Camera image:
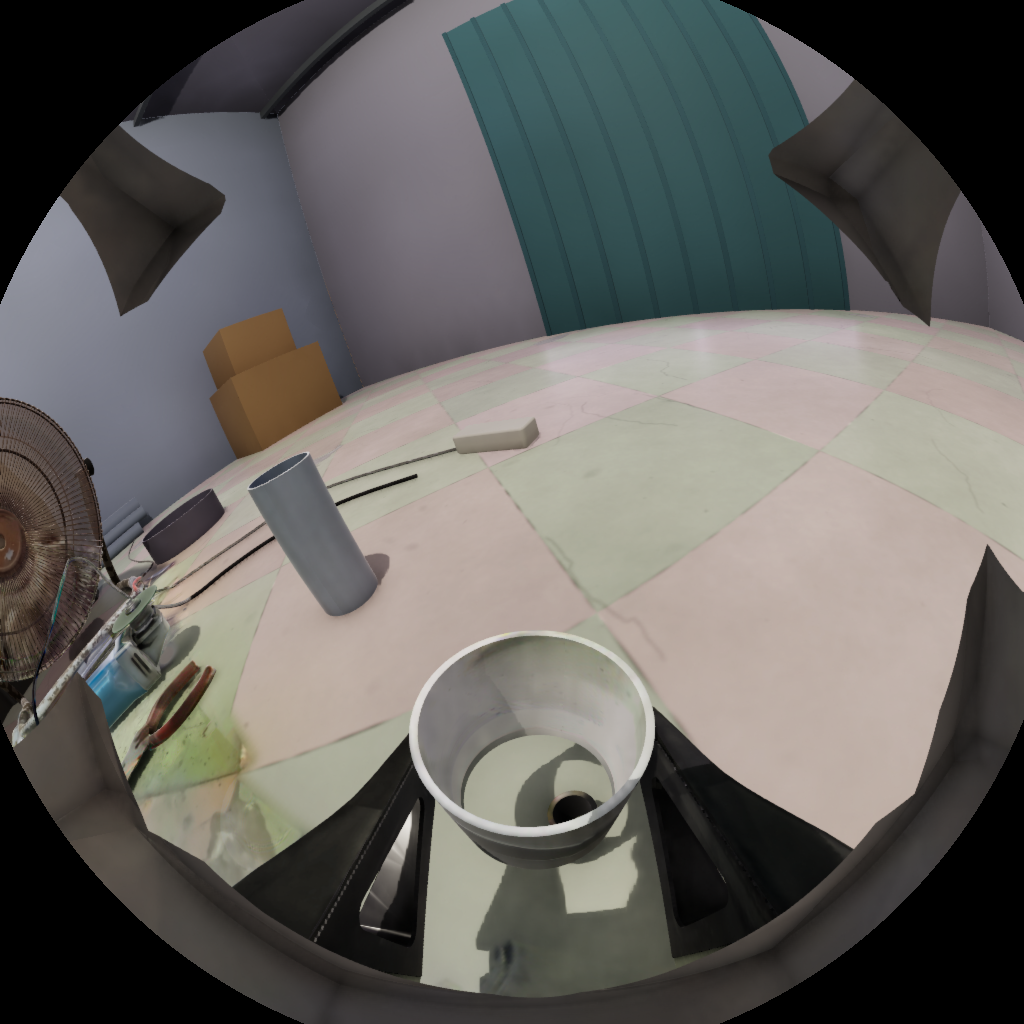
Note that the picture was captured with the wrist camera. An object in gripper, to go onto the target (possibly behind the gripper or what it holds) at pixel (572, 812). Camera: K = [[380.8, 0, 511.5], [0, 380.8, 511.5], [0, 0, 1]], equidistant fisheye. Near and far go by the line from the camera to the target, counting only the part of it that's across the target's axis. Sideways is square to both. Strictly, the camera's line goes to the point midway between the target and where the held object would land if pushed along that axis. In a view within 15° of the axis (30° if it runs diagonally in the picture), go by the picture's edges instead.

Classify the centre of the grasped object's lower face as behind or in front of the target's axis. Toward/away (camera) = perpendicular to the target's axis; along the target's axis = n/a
behind
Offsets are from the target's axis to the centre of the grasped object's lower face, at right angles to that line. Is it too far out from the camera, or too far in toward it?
Too far out from the camera, 8.4 mm.
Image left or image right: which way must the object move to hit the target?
Image right
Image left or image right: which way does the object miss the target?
Image left
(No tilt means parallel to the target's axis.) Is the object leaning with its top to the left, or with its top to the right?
Top to the right
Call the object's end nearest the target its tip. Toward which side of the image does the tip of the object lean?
Left
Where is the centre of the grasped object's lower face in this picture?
[537, 796]
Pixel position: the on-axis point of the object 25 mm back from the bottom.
[535, 771]
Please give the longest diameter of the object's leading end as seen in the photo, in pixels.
160 px
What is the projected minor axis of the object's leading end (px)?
138 px
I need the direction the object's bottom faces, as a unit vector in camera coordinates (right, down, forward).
[0.08, 0.87, 0.49]
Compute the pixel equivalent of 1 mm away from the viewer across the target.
2.5
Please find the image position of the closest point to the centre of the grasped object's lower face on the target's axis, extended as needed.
[566, 803]
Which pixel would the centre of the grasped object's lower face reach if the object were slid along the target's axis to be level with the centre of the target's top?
[545, 805]
